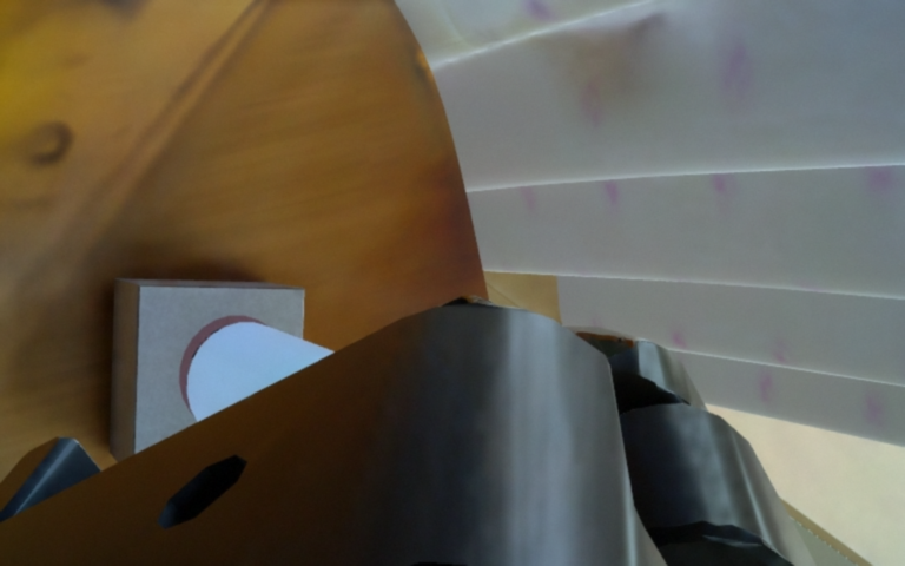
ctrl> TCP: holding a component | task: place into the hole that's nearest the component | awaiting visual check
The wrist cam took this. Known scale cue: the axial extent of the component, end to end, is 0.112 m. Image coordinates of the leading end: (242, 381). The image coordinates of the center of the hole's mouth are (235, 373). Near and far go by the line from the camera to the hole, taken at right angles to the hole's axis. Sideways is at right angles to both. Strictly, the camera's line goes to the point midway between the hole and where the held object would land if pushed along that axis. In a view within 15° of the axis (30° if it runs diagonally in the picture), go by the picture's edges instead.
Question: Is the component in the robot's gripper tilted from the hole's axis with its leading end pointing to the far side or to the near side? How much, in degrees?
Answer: Near side, 1 deg
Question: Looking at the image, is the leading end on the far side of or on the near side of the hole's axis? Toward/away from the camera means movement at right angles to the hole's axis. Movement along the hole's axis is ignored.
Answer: Near side
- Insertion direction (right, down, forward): [-0.47, -0.05, 0.88]
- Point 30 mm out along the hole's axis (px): (269, 389)
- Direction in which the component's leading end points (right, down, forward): [-0.47, -0.08, 0.88]
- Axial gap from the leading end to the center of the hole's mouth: 63 mm
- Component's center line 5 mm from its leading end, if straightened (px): (249, 385)
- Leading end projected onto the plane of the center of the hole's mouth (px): (174, 349)
